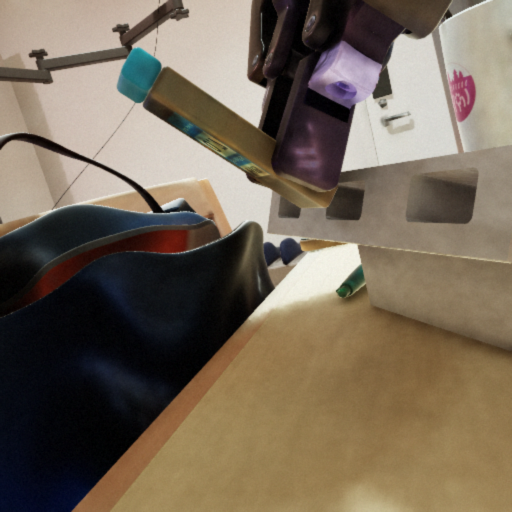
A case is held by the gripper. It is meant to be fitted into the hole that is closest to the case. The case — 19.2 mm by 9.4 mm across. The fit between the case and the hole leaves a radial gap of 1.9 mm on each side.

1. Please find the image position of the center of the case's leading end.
(320, 197)
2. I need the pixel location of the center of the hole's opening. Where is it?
(344, 201)
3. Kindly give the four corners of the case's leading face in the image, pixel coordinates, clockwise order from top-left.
(312, 187), (341, 184), (329, 209), (301, 209)
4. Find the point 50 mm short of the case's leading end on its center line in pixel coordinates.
(196, 115)
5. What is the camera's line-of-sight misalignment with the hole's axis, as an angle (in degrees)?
59°
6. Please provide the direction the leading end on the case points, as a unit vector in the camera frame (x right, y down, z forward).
[0.81, 0.45, 0.37]
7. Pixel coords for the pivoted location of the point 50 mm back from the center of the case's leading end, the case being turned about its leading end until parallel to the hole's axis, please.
(178, 174)
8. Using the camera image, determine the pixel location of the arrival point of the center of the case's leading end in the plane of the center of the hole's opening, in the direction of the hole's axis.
(339, 200)
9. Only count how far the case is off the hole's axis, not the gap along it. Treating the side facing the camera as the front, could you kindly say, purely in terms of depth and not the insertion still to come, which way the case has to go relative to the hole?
Toward the front
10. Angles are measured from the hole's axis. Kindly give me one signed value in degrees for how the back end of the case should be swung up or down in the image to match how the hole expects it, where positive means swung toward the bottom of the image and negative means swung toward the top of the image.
+22°
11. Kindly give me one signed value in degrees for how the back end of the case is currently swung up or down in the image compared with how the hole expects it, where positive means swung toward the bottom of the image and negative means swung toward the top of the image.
-22°
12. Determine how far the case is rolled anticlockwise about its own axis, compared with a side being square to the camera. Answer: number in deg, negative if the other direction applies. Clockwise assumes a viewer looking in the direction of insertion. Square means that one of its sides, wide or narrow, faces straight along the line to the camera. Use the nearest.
18
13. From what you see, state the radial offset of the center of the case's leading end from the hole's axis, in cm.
0.33 cm
